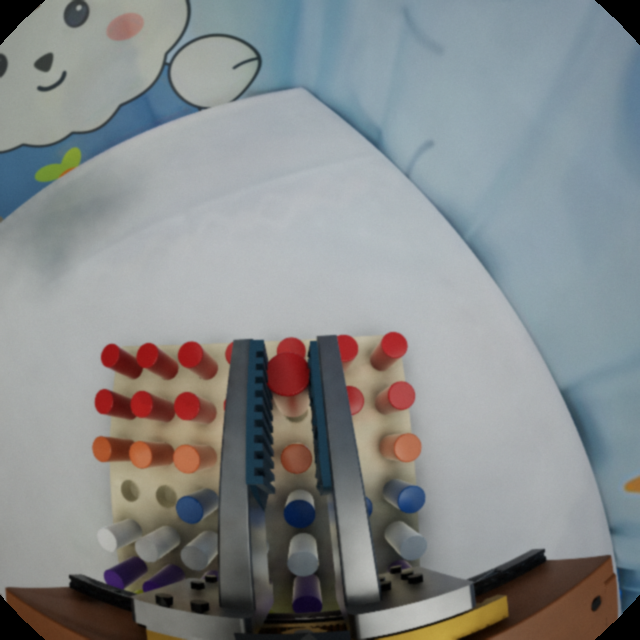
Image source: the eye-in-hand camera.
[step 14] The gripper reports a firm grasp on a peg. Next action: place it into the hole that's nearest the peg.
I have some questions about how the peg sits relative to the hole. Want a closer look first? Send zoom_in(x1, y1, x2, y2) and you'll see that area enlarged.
zoom_in(240, 340, 340, 440)
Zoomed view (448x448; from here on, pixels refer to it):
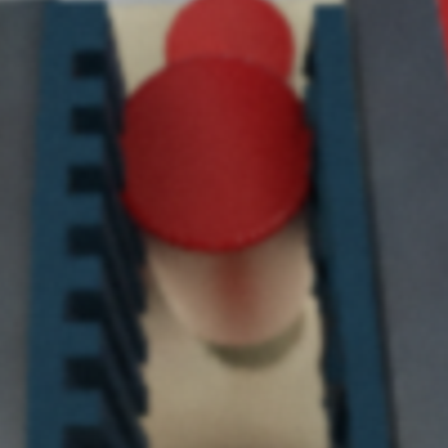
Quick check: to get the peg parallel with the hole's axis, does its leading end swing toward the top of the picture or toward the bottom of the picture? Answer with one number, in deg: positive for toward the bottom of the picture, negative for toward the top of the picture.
-5
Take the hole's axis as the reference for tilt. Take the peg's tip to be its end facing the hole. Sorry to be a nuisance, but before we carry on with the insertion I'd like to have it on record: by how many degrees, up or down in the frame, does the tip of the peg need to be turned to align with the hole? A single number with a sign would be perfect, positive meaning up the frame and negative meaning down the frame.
+5°
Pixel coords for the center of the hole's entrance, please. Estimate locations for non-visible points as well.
(247, 314)
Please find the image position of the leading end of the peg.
(237, 275)
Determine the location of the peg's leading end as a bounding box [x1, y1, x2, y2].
[163, 204, 311, 347]
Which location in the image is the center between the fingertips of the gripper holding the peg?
(211, 94)
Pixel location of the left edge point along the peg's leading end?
(163, 273)
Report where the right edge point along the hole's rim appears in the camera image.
(303, 315)
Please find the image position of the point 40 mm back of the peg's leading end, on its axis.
(213, 150)
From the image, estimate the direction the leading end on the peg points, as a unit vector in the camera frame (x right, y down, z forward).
[-0.05, 0.47, 0.88]
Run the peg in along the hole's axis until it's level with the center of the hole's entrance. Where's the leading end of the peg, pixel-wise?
(249, 314)
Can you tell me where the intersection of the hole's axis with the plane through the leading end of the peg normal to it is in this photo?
(235, 275)
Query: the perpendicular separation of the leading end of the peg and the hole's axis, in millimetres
0.2 mm
